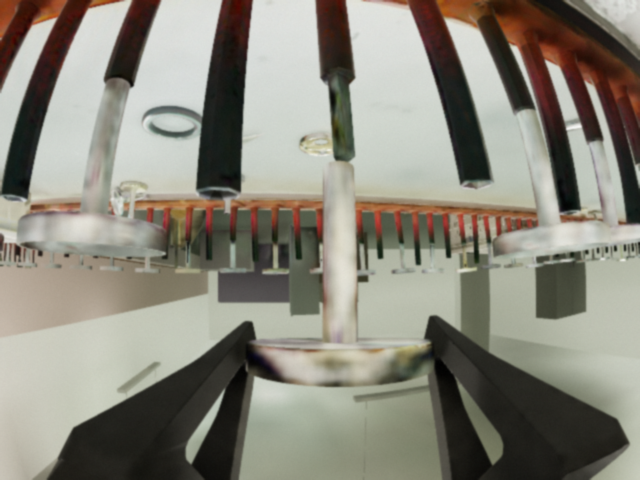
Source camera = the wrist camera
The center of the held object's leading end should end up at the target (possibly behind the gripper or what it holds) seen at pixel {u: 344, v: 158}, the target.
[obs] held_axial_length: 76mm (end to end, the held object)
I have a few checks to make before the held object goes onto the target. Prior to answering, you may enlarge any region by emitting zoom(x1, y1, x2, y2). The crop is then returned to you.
zoom(280, 120, 380, 220)
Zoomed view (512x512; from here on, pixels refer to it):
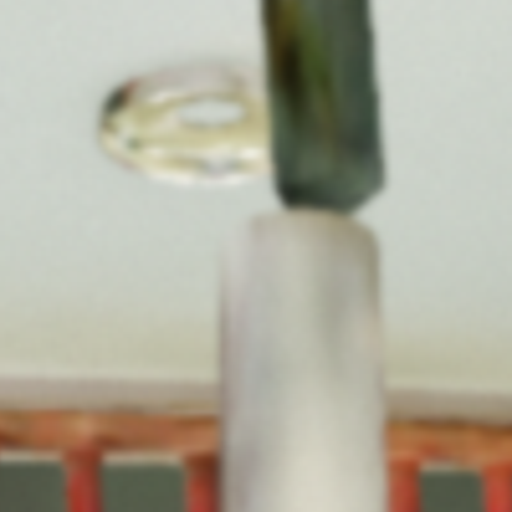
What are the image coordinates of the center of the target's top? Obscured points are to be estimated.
(329, 199)
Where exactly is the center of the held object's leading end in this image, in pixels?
(298, 247)
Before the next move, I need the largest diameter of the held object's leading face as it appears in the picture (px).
158
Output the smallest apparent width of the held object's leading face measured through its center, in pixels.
74
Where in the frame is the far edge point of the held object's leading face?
(300, 282)
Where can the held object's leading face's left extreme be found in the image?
(219, 249)
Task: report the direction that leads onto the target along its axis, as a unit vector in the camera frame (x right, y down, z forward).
[-0.01, -0.99, 0.12]
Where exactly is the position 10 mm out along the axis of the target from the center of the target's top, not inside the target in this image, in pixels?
(334, 317)
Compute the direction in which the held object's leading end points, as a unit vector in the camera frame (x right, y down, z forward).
[0.00, -0.97, 0.26]
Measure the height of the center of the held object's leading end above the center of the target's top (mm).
5
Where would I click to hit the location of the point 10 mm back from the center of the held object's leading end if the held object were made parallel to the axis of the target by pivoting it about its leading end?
(302, 370)
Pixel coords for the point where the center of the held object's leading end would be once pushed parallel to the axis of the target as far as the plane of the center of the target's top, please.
(296, 192)
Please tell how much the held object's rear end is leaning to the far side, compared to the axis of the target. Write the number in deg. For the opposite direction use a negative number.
-8
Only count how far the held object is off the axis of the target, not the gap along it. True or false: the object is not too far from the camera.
True
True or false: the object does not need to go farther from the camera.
False
